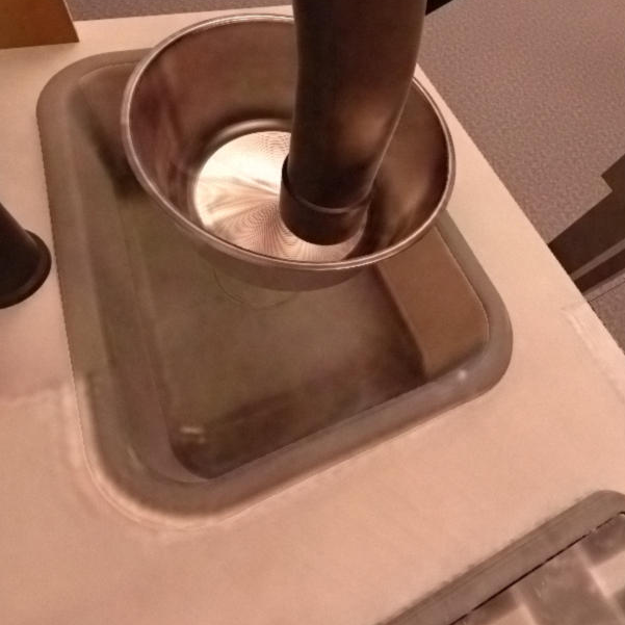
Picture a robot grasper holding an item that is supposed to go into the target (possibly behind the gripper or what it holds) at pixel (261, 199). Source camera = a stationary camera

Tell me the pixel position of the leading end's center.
(285, 197)
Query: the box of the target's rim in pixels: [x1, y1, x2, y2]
[46, 39, 514, 522]
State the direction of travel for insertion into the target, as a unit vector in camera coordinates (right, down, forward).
[-0.16, 0.47, 0.87]
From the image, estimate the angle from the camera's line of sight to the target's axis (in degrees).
37
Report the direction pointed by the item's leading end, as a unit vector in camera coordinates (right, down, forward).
[-0.23, 0.43, 0.87]
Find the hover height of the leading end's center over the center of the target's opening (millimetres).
10
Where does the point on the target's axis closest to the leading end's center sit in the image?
(261, 186)
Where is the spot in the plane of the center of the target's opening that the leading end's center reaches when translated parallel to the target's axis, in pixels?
(284, 210)
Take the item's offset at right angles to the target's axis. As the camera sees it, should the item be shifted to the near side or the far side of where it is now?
the far side
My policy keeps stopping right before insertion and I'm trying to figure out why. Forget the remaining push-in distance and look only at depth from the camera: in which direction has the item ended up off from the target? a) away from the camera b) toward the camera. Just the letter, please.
b
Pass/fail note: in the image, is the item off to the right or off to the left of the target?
Off to the right
